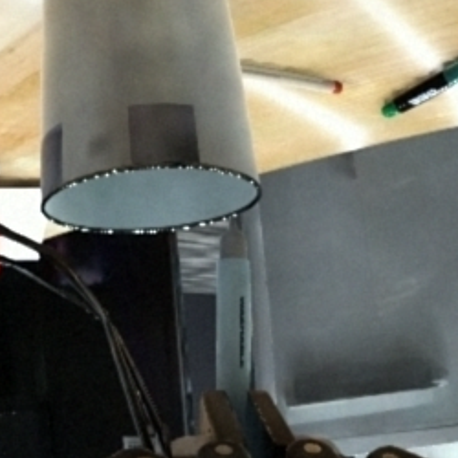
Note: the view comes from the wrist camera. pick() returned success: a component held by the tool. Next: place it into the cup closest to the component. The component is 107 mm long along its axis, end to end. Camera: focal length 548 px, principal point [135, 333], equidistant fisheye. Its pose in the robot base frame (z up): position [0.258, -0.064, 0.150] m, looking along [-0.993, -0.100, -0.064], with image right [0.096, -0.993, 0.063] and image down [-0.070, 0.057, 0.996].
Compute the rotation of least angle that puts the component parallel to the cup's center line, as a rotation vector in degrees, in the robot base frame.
[5, -2, 0]
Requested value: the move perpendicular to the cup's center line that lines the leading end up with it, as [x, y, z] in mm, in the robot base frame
[-7.5, 25.0, 0.0]
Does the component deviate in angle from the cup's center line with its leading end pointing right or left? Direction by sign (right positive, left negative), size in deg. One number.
5
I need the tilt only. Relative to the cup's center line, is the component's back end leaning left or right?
Left
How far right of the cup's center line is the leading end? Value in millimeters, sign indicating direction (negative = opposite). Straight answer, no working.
26.1
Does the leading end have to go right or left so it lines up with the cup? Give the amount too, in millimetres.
Left, 26.1 mm
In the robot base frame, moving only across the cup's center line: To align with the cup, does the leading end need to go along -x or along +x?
-x
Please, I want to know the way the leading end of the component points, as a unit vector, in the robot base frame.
[-0.03, -0.09, -1.00]
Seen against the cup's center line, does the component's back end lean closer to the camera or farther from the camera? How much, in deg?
Closer, 3°
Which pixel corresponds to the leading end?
[232, 217]
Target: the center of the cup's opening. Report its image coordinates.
[151, 205]
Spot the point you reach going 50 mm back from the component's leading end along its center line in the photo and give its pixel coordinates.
[232, 373]
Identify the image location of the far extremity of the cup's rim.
[159, 231]
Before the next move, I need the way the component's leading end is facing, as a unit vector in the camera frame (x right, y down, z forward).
[0.02, -0.99, 0.11]
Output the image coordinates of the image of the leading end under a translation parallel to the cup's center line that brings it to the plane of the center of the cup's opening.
[230, 197]
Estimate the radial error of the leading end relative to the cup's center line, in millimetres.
26.1 mm
